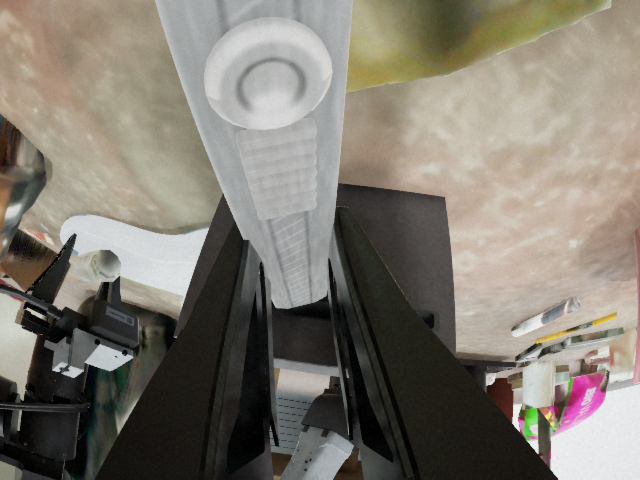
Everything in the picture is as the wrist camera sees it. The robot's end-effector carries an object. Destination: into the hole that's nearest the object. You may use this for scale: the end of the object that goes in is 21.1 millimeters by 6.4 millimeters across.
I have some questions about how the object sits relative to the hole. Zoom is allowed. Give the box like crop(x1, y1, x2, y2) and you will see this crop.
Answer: crop(210, 160, 390, 340)
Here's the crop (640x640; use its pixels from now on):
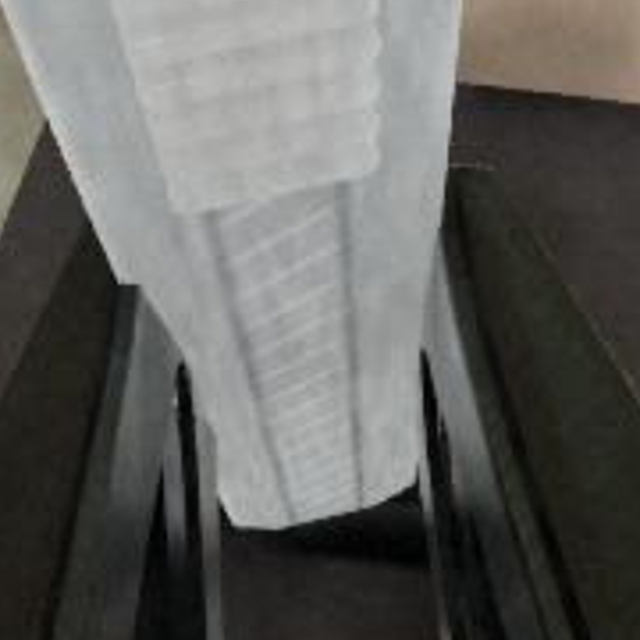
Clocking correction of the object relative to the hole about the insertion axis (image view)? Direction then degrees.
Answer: CW 23 deg
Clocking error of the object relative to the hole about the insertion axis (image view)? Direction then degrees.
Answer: CCW 23 deg
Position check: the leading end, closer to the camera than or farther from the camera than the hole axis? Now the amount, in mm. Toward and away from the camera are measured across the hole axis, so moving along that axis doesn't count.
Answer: 4.1 mm farther
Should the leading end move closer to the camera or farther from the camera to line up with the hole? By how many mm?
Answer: 4.1 mm closer
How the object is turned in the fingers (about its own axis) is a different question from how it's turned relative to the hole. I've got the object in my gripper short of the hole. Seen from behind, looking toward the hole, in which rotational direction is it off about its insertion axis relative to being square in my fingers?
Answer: Counter-clockwise
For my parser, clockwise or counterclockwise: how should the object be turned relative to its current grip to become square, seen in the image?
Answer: clockwise
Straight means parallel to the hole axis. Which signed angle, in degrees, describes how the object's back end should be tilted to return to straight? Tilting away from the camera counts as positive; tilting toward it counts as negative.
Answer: +4°
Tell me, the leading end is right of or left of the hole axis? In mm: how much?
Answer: 5.6 mm left
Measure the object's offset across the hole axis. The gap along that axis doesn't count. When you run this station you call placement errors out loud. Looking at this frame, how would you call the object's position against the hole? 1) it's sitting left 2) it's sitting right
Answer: 1
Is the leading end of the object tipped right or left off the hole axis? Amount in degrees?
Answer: 0°
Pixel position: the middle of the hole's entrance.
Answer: [374, 529]
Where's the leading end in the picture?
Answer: [321, 494]
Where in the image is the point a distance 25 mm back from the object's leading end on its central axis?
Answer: [309, 416]
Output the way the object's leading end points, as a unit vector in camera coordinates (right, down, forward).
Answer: [-0.01, 0.47, 0.89]
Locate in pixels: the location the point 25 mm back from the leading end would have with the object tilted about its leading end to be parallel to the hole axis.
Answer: [305, 400]
